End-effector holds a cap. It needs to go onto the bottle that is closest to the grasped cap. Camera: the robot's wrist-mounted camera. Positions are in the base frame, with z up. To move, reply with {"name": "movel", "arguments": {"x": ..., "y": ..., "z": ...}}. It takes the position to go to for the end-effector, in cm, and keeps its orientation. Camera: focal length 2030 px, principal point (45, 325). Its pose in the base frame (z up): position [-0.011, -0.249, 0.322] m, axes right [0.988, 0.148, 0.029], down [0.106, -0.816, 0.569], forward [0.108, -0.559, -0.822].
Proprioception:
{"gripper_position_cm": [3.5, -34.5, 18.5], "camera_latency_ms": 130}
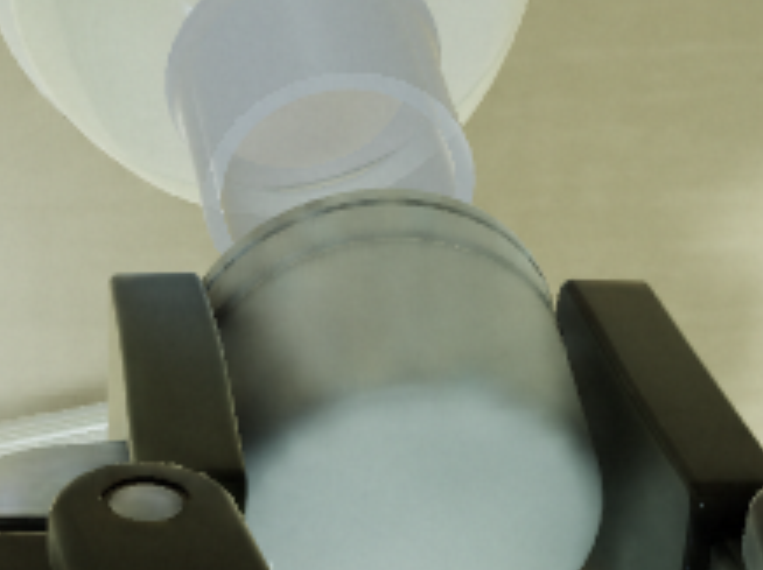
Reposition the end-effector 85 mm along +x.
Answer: {"name": "movel", "arguments": {"x": 12.0, "y": -34.5, "z": 18.5}}
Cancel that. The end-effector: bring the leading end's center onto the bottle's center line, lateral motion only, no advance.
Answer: {"name": "movel", "arguments": {"x": 3.5, "y": -34.2, "z": 18.5}}
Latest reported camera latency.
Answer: 130 ms
